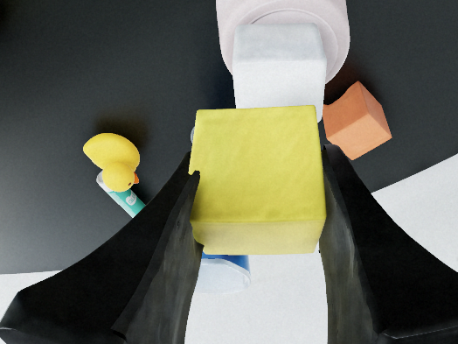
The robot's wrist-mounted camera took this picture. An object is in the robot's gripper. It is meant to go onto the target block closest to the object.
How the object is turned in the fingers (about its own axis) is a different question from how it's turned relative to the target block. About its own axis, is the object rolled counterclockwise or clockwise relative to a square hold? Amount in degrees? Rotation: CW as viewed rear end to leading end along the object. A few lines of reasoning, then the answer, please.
Across its leading end, its midline runs from [204, 138] to [312, 135]
Square in the fingers, that would run from [204, 137] to [312, 136]
So it's rolled about 1° counterclockwise
Answer: 1 degree counterclockwise
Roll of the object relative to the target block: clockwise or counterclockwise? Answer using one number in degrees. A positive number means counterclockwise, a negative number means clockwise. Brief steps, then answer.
Across its leading end, its midline runs from [204, 138] to [312, 135]
Matched to the target block, that would run from [204, 137] to [312, 136]
So it's rolled about 1° counterclockwise
Answer: 1
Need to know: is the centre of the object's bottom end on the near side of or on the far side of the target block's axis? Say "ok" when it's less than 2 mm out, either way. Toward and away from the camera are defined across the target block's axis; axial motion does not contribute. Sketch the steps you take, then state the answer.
Leading end at [258, 137], target block at [279, 96]
Gap along the axis ≈ 23.8 mm
Pushed straight on, it lands at [258, 89]
Its miss has a component of 8.5 px to the near side
Scale that way ≈ 2.06 px/mm
Offset = 8.5 / 2.06 = 4.1 mm
Answer: Near side
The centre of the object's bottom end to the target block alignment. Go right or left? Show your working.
Leading end at [258, 137], target block at [279, 96]
Gap along the axis ≈ 23.8 mm
Pushed straight on, it lands at [258, 89]
Its miss has a component of 21.3 px left
Scale that way ≈ 2.74 px/mm
Offset = 21.3 / 2.74 = 7.8 mm
Answer: Right
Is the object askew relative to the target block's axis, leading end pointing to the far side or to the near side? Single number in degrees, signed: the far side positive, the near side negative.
-11
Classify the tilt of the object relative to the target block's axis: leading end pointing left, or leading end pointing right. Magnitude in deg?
1 degree right
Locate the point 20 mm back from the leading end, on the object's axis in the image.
[257, 195]
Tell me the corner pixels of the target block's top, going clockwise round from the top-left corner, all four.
[232, 63], [326, 60], [320, 125], [238, 127]
